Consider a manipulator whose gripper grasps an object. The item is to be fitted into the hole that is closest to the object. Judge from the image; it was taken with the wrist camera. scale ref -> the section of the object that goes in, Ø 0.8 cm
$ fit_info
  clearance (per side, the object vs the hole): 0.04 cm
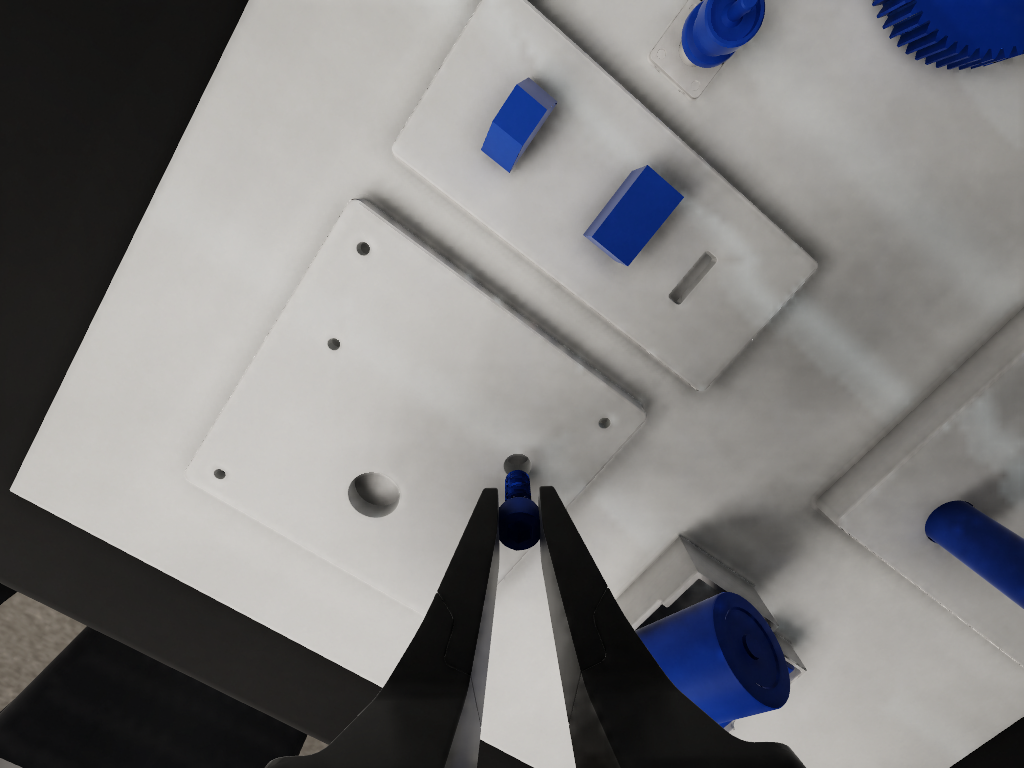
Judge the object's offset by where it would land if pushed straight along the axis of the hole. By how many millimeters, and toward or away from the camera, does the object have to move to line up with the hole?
3.9 mm toward the camera.

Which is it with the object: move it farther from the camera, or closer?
Move it closer to the camera, 3.9 mm.
